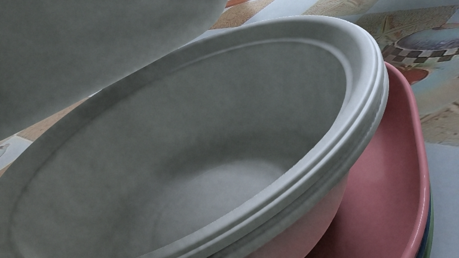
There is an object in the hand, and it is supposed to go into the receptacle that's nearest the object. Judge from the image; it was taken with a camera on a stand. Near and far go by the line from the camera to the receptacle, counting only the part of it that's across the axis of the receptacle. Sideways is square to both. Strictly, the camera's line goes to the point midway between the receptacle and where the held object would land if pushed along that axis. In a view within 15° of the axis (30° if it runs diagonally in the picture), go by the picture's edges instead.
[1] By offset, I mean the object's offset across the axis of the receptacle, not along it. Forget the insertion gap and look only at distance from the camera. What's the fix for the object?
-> Move it away from the camera.
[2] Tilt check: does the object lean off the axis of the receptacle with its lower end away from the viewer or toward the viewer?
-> Toward
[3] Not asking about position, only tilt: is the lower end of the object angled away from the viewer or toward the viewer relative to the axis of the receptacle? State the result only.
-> Toward
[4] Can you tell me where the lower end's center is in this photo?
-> (102, 86)
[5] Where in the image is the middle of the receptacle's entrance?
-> (165, 113)
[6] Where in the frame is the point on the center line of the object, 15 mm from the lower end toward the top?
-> (75, 41)
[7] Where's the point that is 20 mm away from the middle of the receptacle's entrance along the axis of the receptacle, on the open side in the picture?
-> (134, 60)
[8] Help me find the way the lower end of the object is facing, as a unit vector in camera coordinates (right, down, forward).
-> [0.45, 0.86, 0.24]
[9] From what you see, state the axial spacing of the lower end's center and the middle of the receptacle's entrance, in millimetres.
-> 18.4
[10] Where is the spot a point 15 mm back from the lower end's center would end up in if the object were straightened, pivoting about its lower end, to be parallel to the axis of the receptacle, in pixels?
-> (74, 42)
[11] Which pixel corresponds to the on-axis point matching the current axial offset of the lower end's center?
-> (137, 65)
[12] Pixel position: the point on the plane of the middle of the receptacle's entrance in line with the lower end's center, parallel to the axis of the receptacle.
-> (133, 135)
